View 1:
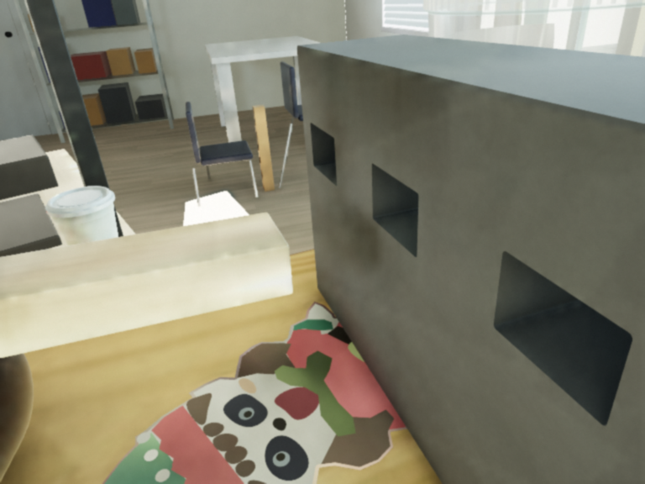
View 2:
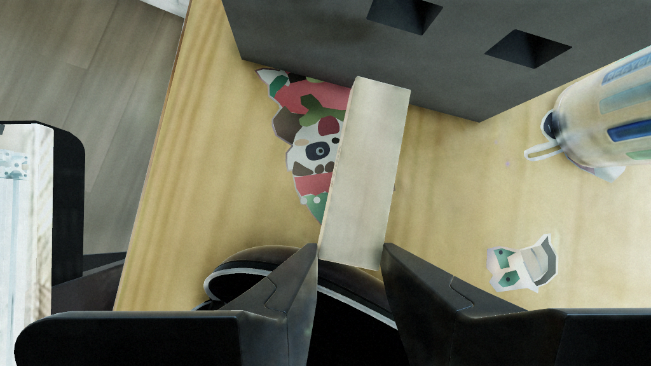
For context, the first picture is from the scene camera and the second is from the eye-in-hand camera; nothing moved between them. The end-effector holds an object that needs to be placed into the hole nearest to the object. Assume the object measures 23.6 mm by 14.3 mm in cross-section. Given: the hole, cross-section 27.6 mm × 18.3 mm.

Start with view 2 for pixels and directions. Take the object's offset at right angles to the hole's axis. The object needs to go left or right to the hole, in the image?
Right

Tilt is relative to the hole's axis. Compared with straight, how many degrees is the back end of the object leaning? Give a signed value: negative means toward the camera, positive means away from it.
-2°

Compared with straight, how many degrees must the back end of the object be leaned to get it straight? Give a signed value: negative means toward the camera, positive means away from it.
+2°

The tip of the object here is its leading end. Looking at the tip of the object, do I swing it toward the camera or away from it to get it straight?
Toward

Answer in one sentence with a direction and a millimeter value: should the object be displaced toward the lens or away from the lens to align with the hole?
It should be displaced 6 mm toward the lens.
